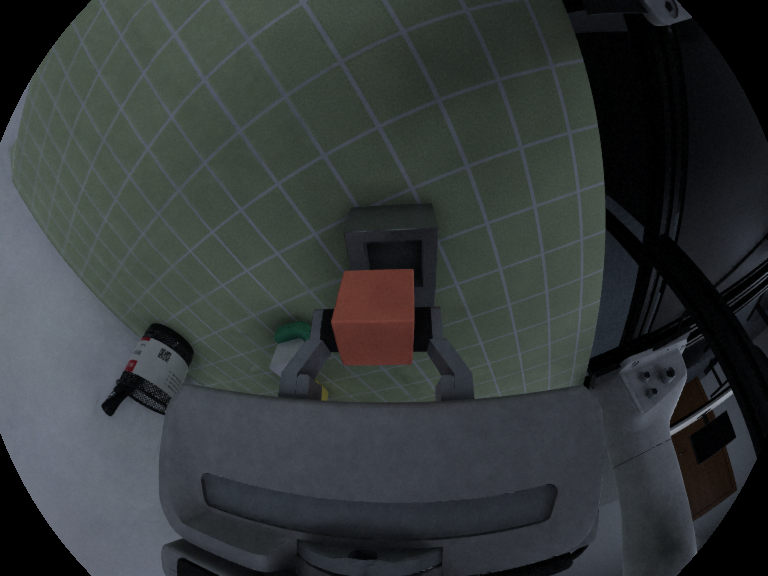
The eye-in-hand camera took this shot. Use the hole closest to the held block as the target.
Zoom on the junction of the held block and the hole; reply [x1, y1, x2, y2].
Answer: [270, 180, 500, 410]
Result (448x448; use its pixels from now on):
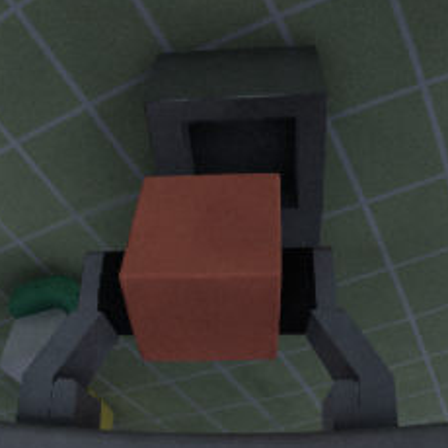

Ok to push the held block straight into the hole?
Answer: Not yet. Move the held block 7.9 mm right and 7.0 mm farther from the camera. Then push it straight in.

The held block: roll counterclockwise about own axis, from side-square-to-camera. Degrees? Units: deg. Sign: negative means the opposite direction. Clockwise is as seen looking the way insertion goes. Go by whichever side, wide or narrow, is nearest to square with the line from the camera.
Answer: 6
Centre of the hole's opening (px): (242, 167)
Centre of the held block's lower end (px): (214, 223)
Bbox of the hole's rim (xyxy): [179, 116, 299, 211]
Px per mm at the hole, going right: 3.1
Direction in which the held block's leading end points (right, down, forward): [0.04, -0.69, 0.72]
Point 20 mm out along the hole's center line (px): (243, 208)
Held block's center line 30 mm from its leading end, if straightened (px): (210, 311)
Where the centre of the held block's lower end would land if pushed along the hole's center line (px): (218, 149)
